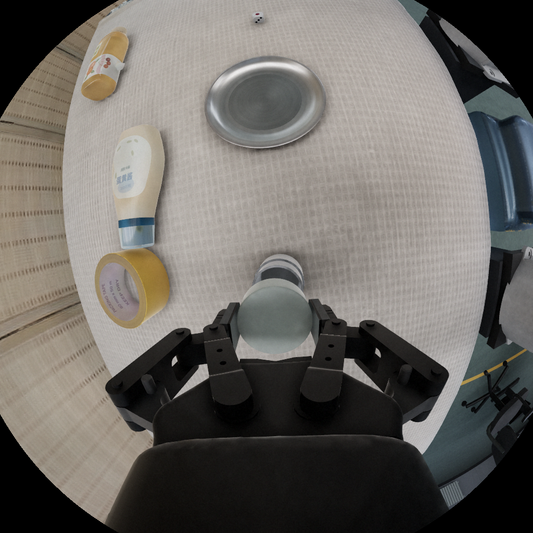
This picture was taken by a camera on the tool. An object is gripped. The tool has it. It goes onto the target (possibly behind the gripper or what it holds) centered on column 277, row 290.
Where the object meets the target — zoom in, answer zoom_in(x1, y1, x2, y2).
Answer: zoom_in(200, 260, 310, 370)
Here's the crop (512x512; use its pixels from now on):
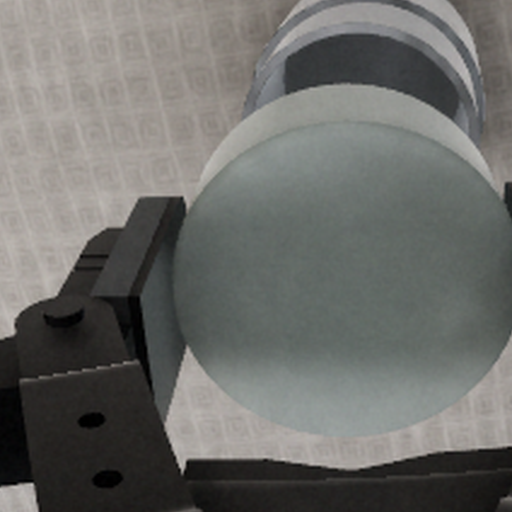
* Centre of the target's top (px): (358, 141)
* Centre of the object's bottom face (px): (346, 234)
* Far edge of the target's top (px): (335, 250)
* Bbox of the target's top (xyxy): [241, 25, 477, 250]
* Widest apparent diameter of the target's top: 241 px
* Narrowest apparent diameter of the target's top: 225 px
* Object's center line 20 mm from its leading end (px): (347, 287)
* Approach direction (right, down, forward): [0.12, -0.20, 0.97]
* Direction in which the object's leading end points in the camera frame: [0.03, -0.19, 0.98]
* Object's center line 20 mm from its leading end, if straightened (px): (334, 289)
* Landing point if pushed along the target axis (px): (357, 184)
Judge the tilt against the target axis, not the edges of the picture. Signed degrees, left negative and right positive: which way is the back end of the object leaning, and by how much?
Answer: +5°
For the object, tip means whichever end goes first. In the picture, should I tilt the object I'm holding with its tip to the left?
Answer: No
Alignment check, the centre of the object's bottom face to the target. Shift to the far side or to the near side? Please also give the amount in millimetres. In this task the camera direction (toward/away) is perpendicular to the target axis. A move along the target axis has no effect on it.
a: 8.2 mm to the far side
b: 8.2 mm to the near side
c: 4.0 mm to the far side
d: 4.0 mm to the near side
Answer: b
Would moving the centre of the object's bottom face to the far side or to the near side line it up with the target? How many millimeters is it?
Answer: Near side, 8.2 mm
